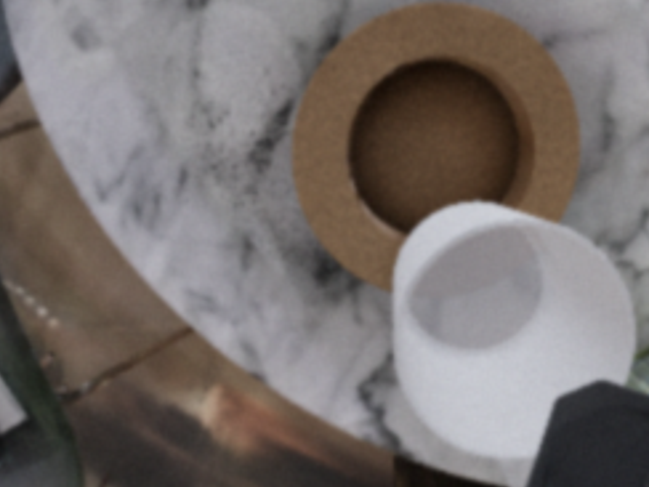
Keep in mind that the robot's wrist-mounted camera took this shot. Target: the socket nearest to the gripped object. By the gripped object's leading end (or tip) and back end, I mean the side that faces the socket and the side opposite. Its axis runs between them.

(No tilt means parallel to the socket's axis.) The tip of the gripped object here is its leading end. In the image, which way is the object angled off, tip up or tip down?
Tip down
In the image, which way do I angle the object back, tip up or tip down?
Tip up
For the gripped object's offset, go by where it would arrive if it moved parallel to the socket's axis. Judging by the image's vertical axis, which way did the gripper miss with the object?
Down
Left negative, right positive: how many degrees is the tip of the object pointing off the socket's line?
5°
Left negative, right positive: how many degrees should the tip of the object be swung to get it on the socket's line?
-5°
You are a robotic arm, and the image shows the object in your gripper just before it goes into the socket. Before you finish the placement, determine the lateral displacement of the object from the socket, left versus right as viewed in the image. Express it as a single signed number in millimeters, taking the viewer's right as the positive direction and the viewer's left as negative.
+5 mm
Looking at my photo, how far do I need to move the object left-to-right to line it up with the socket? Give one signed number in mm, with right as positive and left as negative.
-5 mm
